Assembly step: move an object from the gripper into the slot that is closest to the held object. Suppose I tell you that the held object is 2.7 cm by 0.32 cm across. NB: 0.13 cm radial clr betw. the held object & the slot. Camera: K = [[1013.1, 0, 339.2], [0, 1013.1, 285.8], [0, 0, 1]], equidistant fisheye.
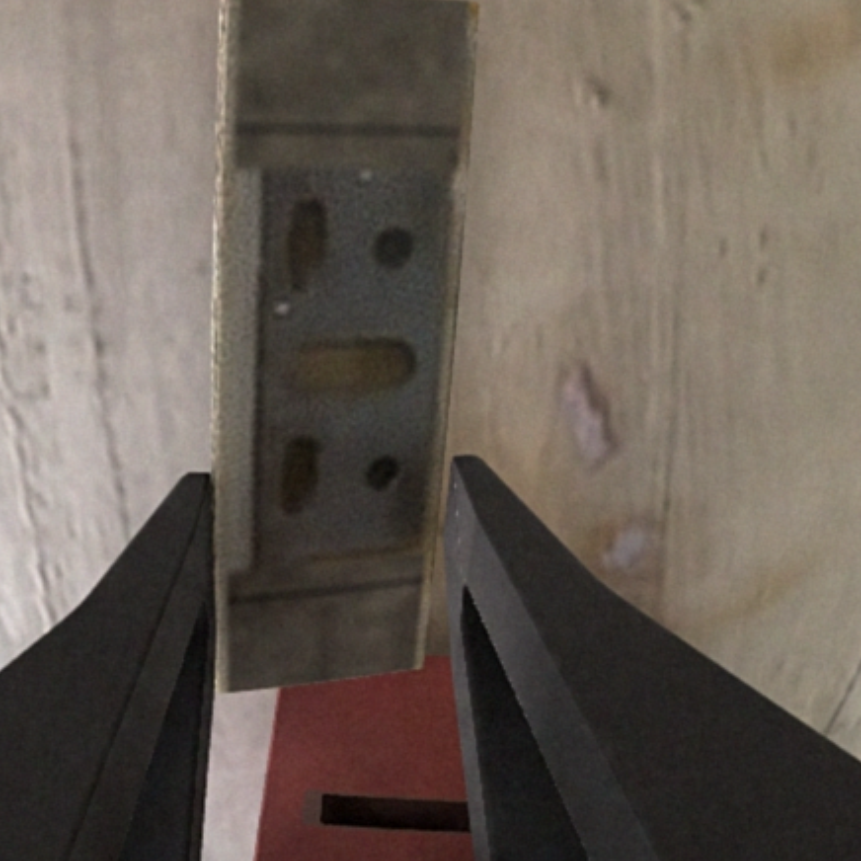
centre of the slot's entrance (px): (435,815)
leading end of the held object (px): (319,676)
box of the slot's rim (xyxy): [319, 793, 551, 834]
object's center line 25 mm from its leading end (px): (328,503)
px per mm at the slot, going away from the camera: 5.3
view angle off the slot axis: 45°
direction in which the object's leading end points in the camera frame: [-0.05, 0.97, 0.26]
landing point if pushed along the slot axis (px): (312,764)
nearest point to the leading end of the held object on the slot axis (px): (452,727)
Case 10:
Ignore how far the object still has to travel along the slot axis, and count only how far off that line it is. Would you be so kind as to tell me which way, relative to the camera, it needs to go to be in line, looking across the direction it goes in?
Toward the camera
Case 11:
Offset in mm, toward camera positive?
-7.2 mm
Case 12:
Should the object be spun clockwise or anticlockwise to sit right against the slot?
clockwise
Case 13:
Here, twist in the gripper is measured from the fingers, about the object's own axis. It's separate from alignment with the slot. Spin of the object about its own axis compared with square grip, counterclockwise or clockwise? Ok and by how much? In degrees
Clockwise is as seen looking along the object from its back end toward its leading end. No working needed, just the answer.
15° counterclockwise
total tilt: 2°
